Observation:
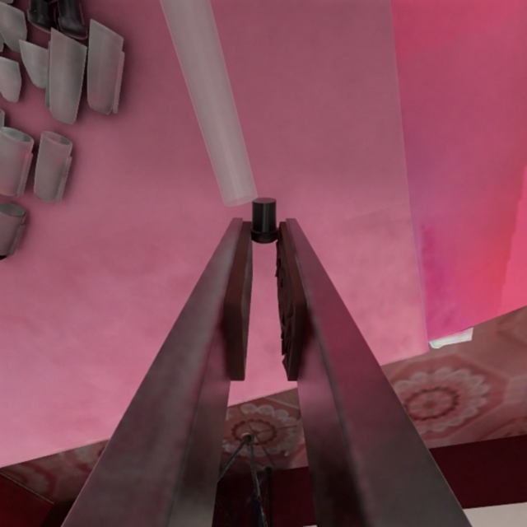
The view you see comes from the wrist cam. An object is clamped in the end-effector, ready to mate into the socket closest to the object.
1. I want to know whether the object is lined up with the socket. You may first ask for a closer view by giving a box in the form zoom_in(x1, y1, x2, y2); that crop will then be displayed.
zoom_in(210, 160, 320, 270)
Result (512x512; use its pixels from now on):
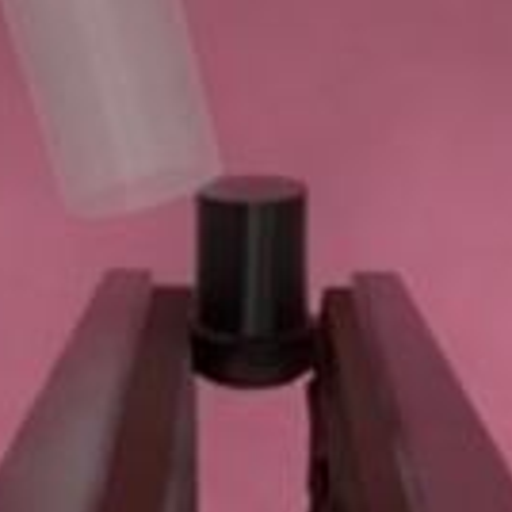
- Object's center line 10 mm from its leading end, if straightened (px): [286, 338]
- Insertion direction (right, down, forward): [-0.23, -0.85, -0.47]
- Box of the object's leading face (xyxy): [193, 174, 309, 201]
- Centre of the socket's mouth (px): [144, 189]
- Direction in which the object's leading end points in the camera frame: [-0.01, -0.88, -0.48]
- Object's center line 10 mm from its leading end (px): [252, 342]
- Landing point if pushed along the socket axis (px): [245, 163]

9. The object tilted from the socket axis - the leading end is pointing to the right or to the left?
Right
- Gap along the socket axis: 1.5 mm
